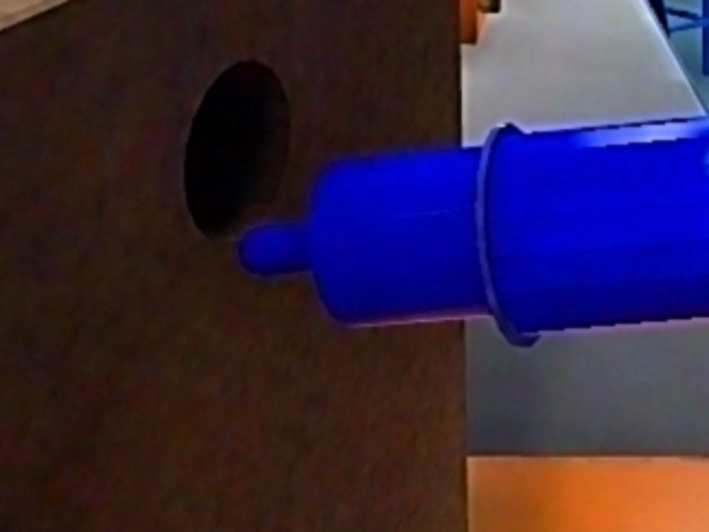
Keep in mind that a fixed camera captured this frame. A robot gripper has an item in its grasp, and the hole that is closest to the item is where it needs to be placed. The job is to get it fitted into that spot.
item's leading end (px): [241, 253]
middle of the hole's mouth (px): [240, 152]
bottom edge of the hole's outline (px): [219, 243]
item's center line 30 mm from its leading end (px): [651, 215]
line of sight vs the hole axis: 58.8°
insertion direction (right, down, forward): [-0.96, -0.17, 0.24]
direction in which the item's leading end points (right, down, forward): [-0.98, 0.10, 0.19]
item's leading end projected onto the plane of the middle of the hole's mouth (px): [183, 241]
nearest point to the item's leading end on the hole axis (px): [296, 162]
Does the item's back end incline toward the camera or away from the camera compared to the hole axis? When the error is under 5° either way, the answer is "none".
none
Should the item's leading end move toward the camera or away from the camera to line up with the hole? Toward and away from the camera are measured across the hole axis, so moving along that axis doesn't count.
away
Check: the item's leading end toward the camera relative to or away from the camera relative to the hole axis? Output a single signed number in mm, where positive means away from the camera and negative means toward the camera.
-4.9
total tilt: 15.7°
